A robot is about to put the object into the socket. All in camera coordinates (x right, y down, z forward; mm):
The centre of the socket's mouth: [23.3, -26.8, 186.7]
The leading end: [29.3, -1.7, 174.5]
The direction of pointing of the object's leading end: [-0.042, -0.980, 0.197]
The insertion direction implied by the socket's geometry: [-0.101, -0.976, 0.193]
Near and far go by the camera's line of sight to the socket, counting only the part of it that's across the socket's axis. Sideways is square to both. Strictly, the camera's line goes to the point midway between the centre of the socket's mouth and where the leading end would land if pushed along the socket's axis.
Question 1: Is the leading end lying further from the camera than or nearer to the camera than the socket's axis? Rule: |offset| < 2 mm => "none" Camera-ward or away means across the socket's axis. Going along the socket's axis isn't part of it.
nearer
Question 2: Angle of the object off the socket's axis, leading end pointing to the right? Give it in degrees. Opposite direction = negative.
3.3
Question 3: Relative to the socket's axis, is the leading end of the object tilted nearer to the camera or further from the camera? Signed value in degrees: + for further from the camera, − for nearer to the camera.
0.8
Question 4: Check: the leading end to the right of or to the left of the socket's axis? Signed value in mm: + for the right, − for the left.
4
